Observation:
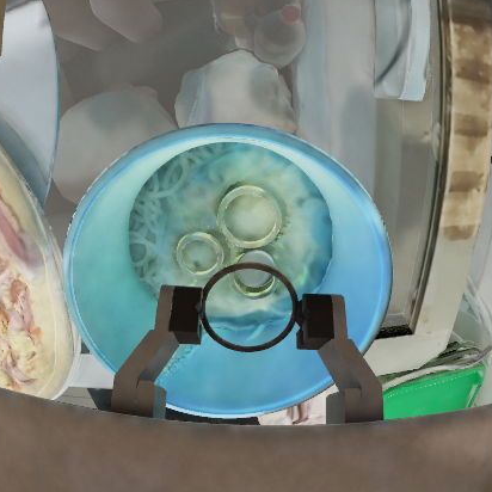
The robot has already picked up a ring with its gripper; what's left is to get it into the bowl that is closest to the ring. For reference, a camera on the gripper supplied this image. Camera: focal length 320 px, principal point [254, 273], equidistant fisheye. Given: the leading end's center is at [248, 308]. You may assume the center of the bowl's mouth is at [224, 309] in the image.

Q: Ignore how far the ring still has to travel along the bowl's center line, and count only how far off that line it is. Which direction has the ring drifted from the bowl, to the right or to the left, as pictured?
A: It has drifted to the right.

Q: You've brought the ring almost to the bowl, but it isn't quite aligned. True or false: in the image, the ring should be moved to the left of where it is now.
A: True

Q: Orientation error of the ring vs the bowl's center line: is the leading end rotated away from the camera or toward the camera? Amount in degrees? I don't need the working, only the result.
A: Away, 7°

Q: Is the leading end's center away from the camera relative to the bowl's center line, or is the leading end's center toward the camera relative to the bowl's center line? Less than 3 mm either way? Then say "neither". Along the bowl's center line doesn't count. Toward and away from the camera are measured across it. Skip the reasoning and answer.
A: Toward

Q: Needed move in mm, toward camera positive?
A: -14.7 mm

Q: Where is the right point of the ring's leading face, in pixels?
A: [297, 309]

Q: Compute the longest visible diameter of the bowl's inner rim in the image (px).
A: 315 px

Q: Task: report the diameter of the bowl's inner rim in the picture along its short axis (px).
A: 276 px

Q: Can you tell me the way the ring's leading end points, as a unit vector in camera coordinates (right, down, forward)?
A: [-0.04, -0.34, 0.94]

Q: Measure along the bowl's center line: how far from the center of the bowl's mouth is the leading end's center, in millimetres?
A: 21.3 mm

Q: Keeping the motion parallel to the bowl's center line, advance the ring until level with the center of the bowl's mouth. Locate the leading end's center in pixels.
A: [247, 282]
